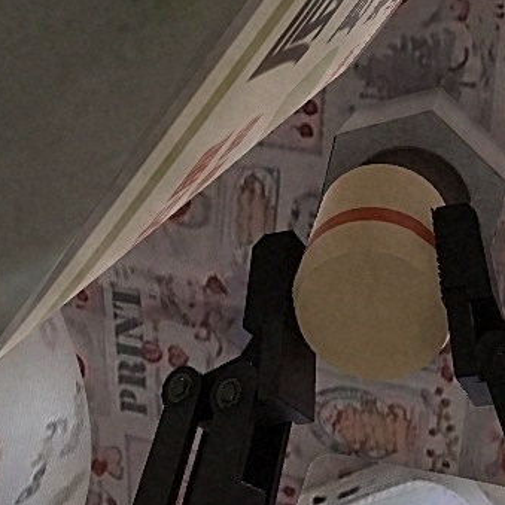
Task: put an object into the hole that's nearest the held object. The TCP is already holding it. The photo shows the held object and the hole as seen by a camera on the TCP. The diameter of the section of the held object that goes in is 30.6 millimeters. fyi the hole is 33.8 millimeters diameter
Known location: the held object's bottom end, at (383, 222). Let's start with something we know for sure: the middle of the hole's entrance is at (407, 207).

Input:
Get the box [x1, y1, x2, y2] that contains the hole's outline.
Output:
[346, 145, 471, 269]
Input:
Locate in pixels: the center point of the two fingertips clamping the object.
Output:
(371, 228)
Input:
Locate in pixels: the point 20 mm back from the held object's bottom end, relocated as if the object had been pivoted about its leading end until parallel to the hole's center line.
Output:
(369, 260)
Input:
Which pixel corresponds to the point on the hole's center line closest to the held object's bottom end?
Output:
(396, 245)
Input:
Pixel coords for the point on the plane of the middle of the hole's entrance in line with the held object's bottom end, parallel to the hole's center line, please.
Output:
(396, 188)
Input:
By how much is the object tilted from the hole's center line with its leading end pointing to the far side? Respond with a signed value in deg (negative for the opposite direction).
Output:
-9
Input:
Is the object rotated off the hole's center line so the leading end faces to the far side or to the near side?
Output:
near side
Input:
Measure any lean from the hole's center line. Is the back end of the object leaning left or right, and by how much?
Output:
Right, 7°
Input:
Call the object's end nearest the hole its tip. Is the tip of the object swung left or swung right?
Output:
It's swung left.
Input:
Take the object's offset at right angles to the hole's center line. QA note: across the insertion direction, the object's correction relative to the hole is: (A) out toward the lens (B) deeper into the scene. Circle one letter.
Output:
B
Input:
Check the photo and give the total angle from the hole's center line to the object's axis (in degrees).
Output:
11
